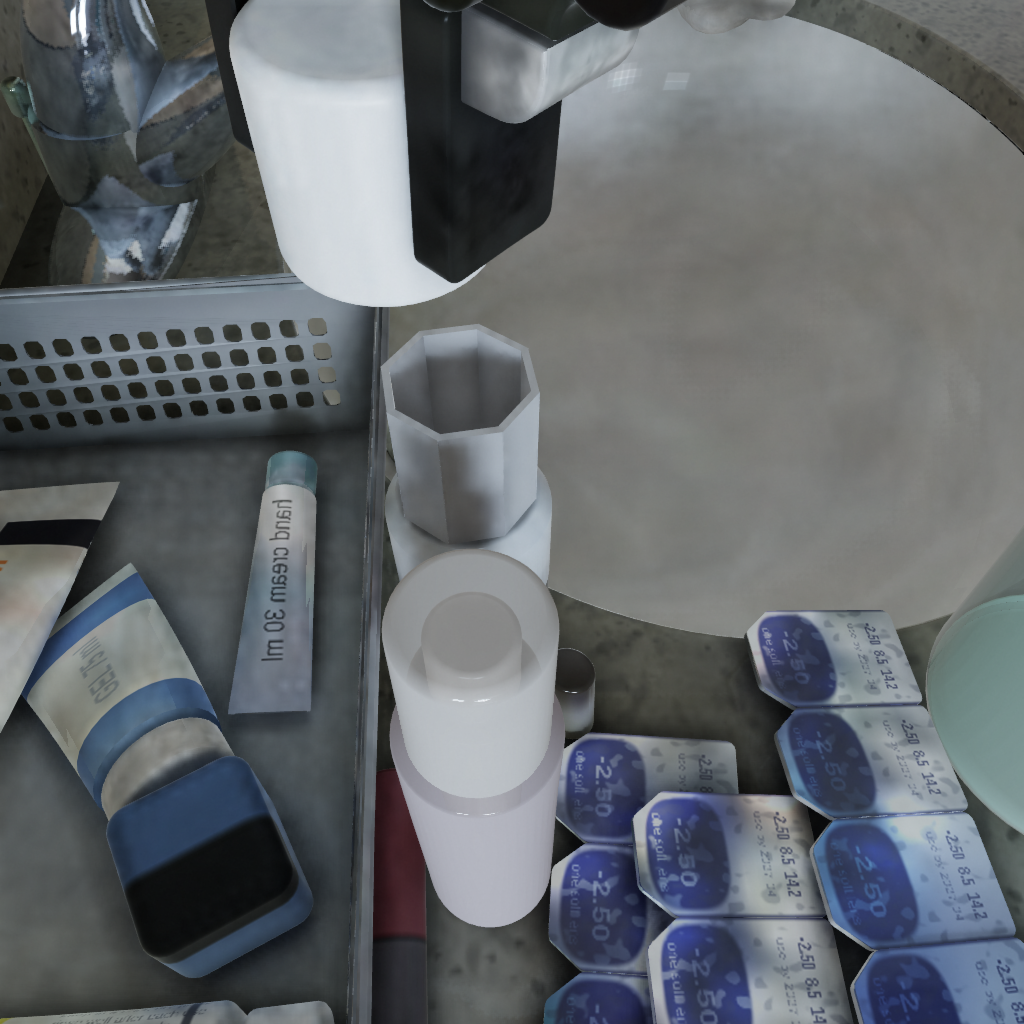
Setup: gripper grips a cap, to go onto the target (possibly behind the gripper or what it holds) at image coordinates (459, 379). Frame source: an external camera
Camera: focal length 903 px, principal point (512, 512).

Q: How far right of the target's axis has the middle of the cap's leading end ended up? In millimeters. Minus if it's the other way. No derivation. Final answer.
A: -8.9
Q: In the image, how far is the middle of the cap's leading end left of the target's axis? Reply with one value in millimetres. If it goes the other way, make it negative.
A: +8.9
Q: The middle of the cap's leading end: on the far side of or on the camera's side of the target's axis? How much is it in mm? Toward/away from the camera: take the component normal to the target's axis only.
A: Far side, 6.8 mm
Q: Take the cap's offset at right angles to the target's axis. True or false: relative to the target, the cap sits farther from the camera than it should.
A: True
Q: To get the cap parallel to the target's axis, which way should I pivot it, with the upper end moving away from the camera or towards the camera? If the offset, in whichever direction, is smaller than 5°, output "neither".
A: neither
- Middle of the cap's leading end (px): (391, 237)
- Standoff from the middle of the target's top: 26.1 mm
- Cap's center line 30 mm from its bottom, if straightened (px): (365, 47)
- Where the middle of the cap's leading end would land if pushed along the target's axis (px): (407, 356)
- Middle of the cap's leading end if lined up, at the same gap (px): (451, 260)
